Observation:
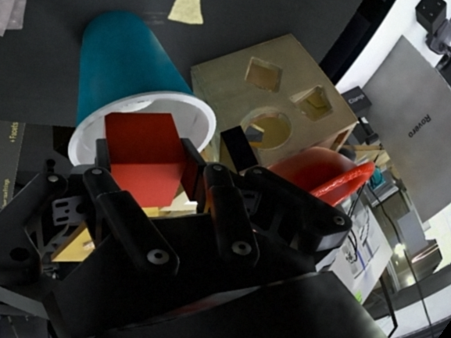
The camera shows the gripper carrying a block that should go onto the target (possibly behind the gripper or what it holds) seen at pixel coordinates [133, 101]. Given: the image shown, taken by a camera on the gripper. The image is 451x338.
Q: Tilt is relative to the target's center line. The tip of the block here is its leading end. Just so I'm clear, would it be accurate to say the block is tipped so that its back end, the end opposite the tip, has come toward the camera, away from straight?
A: Yes

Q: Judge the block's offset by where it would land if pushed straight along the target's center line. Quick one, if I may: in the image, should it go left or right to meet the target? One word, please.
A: right

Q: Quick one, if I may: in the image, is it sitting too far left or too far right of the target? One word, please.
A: left

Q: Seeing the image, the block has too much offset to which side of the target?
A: The left

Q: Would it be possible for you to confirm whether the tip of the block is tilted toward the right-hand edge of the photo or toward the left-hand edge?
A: It is tilted toward the right-hand edge.
